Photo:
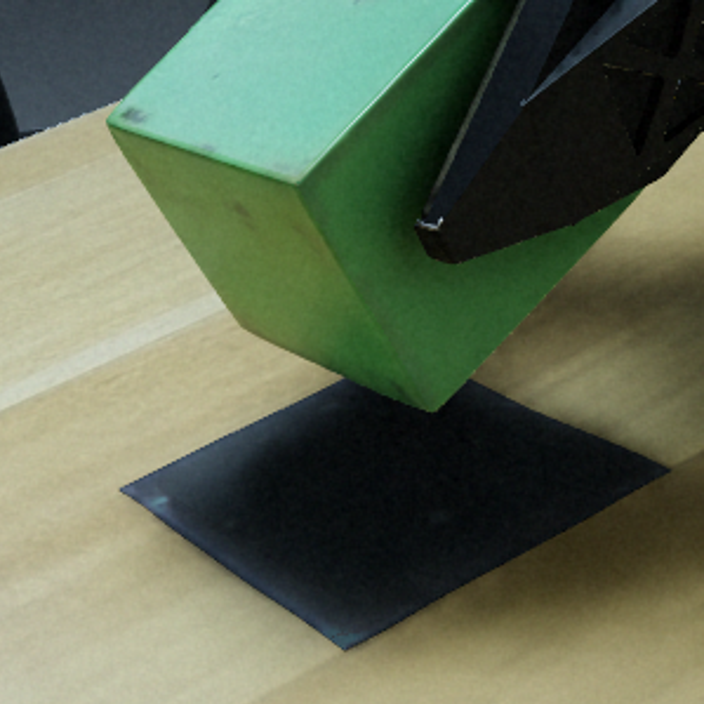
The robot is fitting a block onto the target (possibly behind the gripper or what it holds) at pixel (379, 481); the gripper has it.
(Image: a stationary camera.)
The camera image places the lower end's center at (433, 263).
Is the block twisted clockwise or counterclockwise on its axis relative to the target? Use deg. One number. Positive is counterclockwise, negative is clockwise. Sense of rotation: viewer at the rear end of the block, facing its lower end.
-1

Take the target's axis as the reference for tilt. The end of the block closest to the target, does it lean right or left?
It leans right.

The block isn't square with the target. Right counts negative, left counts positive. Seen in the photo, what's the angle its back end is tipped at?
21°

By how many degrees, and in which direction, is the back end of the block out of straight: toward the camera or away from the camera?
15°, toward the camera

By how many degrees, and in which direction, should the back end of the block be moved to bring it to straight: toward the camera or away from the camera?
15°, away from the camera

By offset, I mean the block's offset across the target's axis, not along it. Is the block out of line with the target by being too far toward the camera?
No

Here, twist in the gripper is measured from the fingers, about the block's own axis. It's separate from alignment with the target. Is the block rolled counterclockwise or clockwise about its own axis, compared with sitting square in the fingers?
Clockwise

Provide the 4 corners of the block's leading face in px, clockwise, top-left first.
(432, 129), (654, 186), (434, 420), (239, 331)

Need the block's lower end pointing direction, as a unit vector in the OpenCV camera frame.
[0.56, 0.58, 0.60]

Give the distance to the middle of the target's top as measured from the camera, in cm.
23.6 cm

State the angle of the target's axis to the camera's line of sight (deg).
57

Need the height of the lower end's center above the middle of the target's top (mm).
25.5

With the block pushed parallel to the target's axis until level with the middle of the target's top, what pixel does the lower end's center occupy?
(436, 430)
